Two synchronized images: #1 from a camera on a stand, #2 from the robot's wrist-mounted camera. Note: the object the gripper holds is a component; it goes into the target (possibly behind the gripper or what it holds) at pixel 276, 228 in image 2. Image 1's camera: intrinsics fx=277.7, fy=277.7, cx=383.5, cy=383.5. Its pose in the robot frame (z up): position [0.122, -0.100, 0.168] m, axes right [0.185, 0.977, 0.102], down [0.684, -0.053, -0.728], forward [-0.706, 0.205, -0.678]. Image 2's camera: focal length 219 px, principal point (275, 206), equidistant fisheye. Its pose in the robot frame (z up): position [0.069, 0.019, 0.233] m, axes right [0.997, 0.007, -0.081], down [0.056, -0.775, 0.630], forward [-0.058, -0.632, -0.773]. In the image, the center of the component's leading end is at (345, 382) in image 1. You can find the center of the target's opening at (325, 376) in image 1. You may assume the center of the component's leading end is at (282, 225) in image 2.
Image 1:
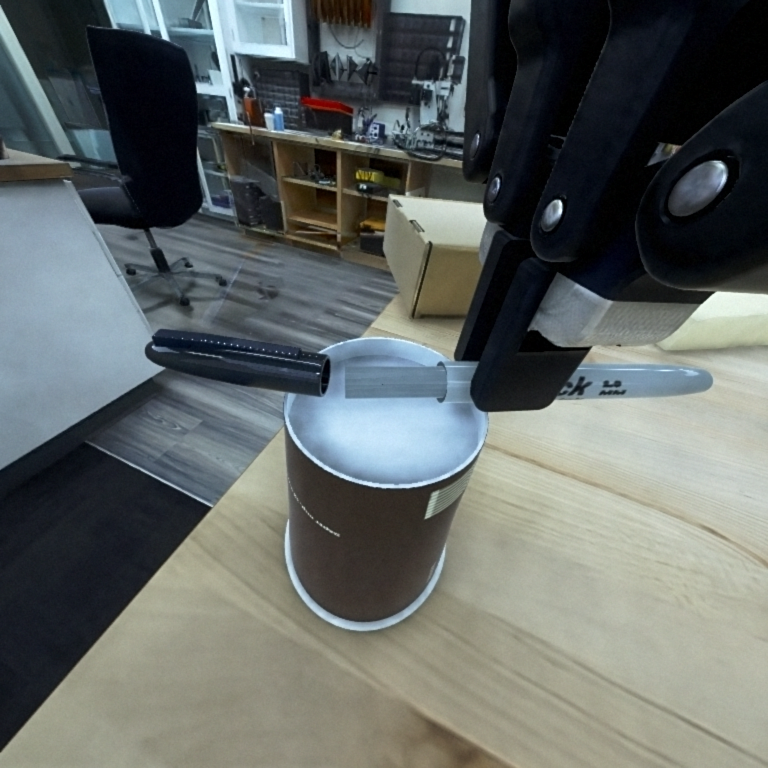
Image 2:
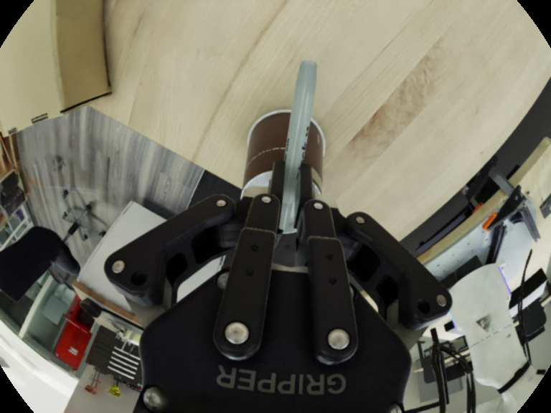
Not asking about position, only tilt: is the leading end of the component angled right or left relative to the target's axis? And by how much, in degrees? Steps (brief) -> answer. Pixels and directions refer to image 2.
Leading end at (282, 225)
50 mm back along its center line: (292, 167)
If it were straight, that would be at (308, 170)
The difference has a component of 15.8 px left
At about 1.64 px/mm, that's 15.8 / 1.64 = 9.6 mm
Its back end leans asin(9.6 / 50) = 11° that way, so its leading end points right
Answer: 11 degrees right
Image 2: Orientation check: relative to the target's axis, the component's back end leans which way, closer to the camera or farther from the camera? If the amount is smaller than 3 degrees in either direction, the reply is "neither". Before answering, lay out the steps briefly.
Leading end at (282, 225)
50 mm back along its center line: (292, 167)
If it were straight, that would be at (308, 170)
The difference has a component of 2.5 px closer to the camera
At about 0.74 px/mm, that's 2.5 / 0.74 = 3.4 mm
Its back end leans asin(3.4 / 50) = 4° that way, so its leading end points farther from the camera
Answer: closer
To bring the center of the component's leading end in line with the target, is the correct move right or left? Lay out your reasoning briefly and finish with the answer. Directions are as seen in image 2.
Leading end at (282, 225), target at (276, 228)
Gap along the axis ≈ 6.3 mm
Pushed straight in, it lands at (280, 230)
Its miss has a component of 4.7 px right
Scale that way ≈ 1.3 px/mm
Offset = 4.7 / 1.3 = 3.6 mm
Answer: left
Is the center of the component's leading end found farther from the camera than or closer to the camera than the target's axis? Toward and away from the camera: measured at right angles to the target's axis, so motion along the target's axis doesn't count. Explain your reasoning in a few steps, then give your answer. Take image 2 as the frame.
Image 2: leading end at (282, 225), target at (276, 228)
Image 1: leading end at (345, 382), target at (325, 376)
Let g be the gap along the axis, d the offset away from image 2's camera, and s the offset to the right in image 2
s ≈ 3.6 mm
In image 2 it looks 3.9 mm out along the axis: 0.72 g + 0.69 d - 0.01 s = 3.9
In image 1 it looks 0.9 mm across the axis (down is positive): 0.87 d + 0.49 s = 0.9
Solving: g = 6.4 mm, d = -1.0 mm
Answer: closer
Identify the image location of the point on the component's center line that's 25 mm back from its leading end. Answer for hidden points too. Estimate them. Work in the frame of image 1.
(434, 382)
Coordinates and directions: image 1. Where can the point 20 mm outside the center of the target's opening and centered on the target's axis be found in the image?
(395, 386)
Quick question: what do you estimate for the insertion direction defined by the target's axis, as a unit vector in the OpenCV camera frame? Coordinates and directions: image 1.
[-0.99, -0.15, 0.01]
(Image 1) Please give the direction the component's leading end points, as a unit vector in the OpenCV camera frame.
[-0.99, 0.01, -0.12]
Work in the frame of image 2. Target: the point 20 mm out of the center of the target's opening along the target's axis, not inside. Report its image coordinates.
(284, 209)
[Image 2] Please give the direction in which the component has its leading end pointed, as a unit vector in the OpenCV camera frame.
[-0.10, 0.75, 0.65]
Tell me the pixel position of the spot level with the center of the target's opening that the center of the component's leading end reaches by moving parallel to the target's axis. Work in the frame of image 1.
(322, 379)
